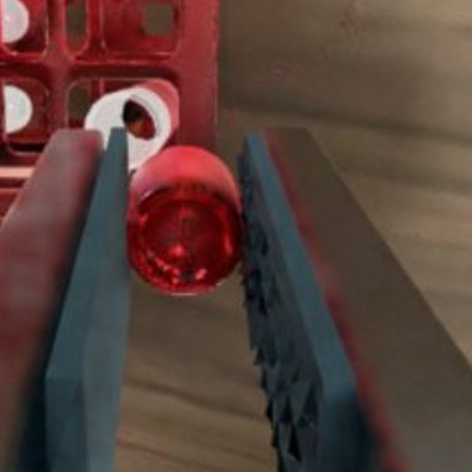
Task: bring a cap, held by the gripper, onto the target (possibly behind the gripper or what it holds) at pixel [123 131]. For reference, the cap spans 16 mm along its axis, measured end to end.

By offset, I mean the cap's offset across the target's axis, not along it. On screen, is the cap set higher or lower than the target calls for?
lower

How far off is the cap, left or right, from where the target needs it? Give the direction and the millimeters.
8.9 mm right

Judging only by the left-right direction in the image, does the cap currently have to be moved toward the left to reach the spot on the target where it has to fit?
Yes

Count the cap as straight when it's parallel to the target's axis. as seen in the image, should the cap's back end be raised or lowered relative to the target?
it should be raised.

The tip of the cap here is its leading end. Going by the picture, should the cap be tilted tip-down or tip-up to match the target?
tip-down

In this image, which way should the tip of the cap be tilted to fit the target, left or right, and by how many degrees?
Right, 3.7 degrees

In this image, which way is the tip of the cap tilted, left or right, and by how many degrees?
Left, 3.7 degrees
